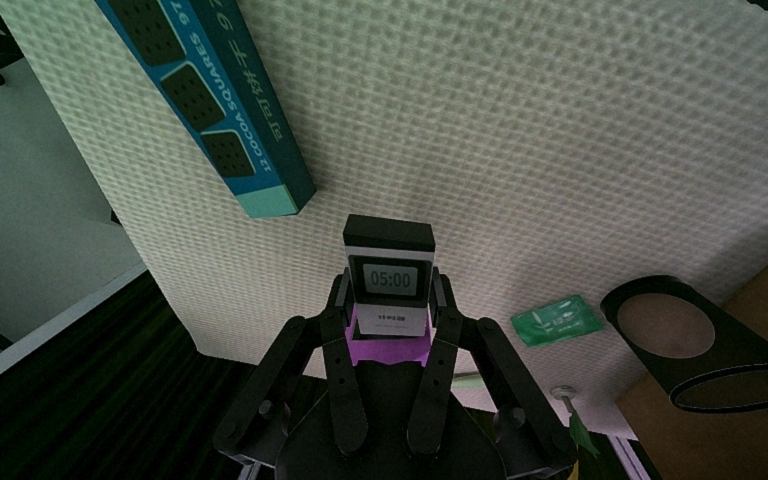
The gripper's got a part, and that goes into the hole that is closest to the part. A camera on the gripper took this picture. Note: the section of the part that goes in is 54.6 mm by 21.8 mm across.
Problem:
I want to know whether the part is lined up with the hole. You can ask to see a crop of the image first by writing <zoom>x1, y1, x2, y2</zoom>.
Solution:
<zoom>310, 190, 500, 380</zoom>
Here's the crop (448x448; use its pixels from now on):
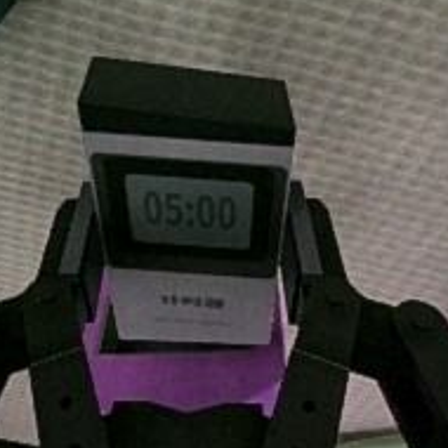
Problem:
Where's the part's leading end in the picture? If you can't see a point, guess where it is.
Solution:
[193, 315]
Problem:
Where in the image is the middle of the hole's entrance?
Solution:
[174, 321]
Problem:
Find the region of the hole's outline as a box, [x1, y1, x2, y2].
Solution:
[99, 291, 247, 354]
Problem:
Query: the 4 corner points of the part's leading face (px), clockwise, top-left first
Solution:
[125, 287], [263, 292], [269, 345], [118, 339]
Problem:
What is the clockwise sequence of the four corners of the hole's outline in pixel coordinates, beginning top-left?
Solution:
[111, 298], [246, 291], [247, 349], [99, 354]
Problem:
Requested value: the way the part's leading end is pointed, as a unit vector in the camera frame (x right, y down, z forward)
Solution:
[0.00, 0.80, 0.60]
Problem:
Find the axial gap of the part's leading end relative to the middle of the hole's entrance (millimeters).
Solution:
13.9 mm
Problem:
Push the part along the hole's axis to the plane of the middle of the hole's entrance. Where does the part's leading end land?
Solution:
[200, 337]
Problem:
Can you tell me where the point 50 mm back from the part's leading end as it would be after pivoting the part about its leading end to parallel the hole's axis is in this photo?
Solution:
[166, 221]
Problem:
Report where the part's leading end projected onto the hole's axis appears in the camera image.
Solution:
[167, 300]
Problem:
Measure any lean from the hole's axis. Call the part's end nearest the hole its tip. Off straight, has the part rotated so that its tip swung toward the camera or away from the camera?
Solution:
Away from the camera
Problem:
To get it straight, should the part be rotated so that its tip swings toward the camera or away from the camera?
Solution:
Toward the camera
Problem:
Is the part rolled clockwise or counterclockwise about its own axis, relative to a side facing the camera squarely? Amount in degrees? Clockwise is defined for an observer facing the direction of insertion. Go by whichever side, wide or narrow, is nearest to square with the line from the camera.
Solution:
Counterclockwise, 1°
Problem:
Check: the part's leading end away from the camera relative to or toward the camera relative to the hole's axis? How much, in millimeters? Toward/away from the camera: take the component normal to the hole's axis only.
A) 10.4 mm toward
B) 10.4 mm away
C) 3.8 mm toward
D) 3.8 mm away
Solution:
A
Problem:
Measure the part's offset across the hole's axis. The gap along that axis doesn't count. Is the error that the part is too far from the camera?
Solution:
No
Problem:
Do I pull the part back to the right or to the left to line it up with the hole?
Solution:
left
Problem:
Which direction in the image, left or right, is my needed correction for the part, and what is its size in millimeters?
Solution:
Left, 7.9 mm
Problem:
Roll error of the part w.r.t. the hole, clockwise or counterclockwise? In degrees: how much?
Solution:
Counterclockwise, 2°
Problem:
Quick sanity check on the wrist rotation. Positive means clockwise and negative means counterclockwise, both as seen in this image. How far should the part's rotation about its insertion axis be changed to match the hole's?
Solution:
2°
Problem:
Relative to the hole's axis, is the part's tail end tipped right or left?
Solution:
Right
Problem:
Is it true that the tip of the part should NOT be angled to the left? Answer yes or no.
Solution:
yes
